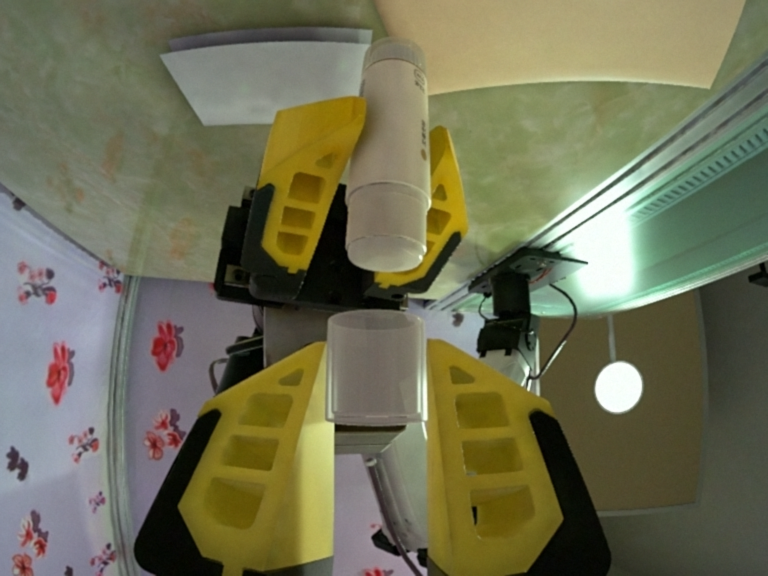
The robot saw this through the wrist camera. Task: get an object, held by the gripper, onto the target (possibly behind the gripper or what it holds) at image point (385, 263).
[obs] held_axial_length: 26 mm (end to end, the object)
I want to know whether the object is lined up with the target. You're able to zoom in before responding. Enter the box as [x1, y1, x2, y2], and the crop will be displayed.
[200, 200, 500, 500]
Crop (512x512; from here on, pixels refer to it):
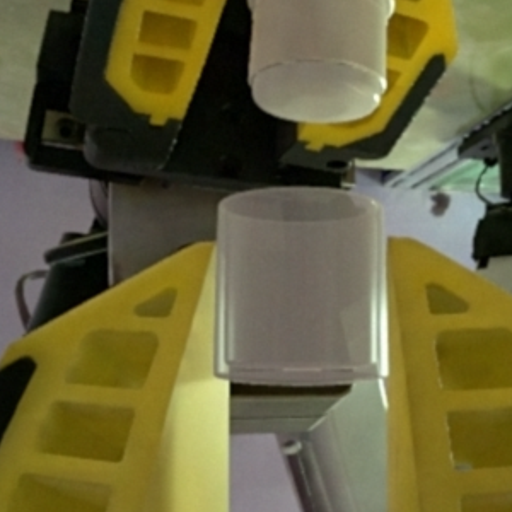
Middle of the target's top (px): (317, 107)
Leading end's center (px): (300, 207)
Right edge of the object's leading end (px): (382, 206)
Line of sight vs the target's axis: 70°

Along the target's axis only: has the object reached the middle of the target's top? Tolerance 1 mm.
No
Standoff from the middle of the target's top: 16.2 mm
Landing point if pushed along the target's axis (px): (304, 107)
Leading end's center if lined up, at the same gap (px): (314, 207)

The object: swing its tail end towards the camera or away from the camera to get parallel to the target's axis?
Away

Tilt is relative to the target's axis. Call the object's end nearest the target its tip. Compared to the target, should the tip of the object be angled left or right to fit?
Right.
